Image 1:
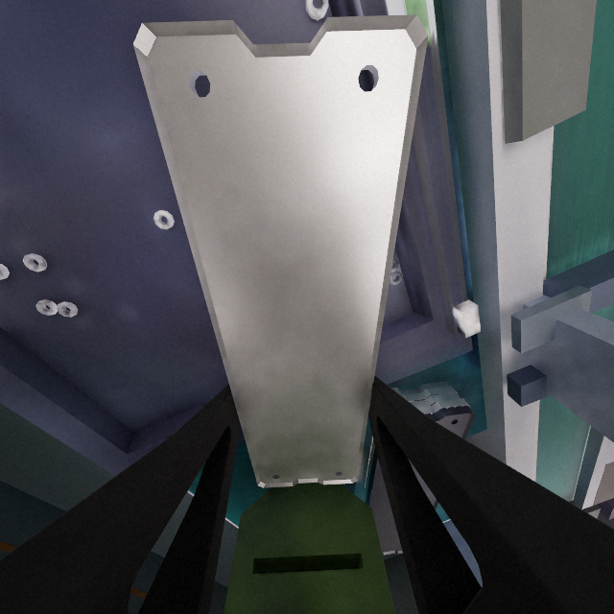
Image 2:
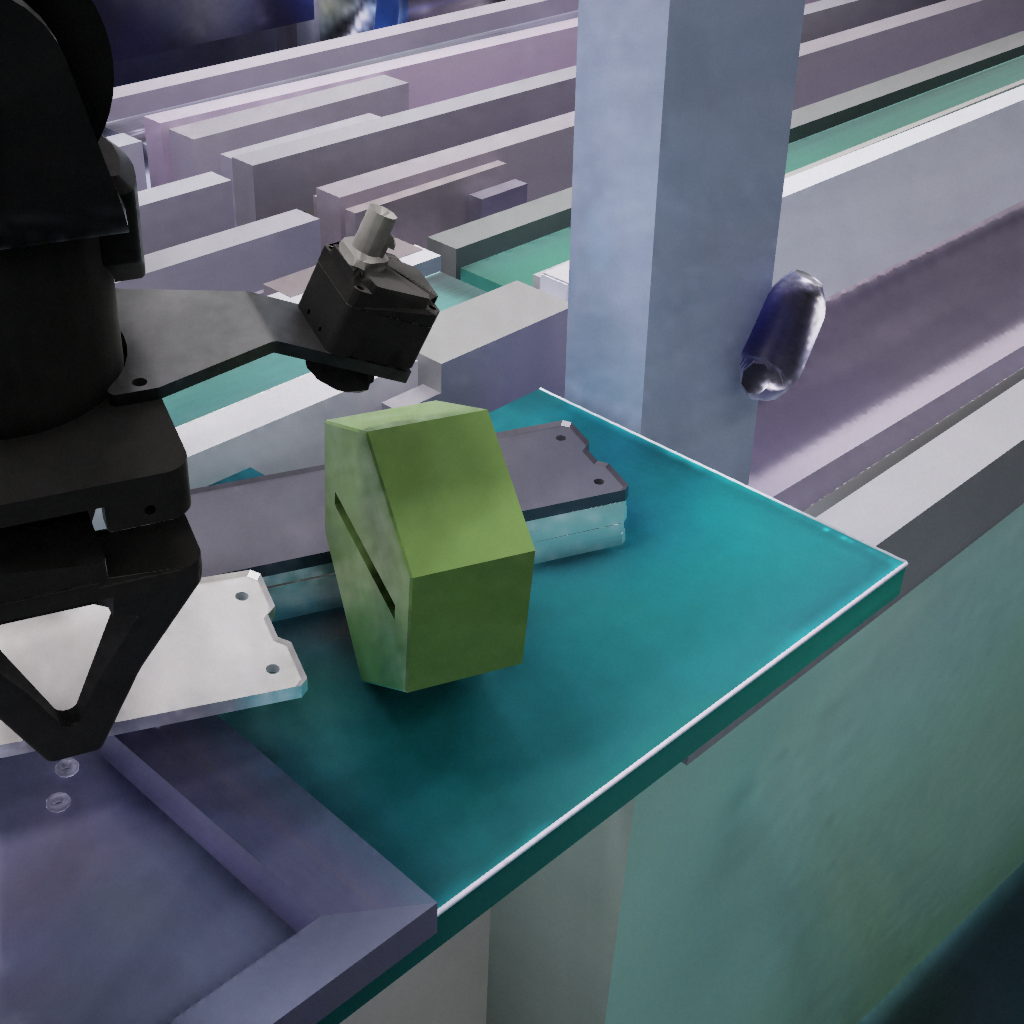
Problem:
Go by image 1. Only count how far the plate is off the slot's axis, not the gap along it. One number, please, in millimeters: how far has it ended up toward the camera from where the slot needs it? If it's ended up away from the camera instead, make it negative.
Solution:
-24 mm
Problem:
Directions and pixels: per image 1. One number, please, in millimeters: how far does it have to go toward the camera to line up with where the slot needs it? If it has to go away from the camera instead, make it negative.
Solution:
+24 mm
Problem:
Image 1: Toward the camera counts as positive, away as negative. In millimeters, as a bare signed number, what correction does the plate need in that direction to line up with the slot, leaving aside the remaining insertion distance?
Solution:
24
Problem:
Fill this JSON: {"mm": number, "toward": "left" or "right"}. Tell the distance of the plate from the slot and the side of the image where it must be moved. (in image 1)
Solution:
{"mm": 2, "toward": "left"}
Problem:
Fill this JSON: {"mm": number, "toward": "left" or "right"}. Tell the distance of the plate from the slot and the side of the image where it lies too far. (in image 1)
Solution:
{"mm": 2, "toward": "right"}
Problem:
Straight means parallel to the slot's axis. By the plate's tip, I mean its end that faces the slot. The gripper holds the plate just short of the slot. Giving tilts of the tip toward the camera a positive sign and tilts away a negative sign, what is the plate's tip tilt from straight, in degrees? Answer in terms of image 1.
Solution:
-4.2°
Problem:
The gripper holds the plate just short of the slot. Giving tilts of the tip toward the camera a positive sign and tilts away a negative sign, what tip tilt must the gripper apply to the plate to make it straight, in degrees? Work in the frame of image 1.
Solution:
+4.2°
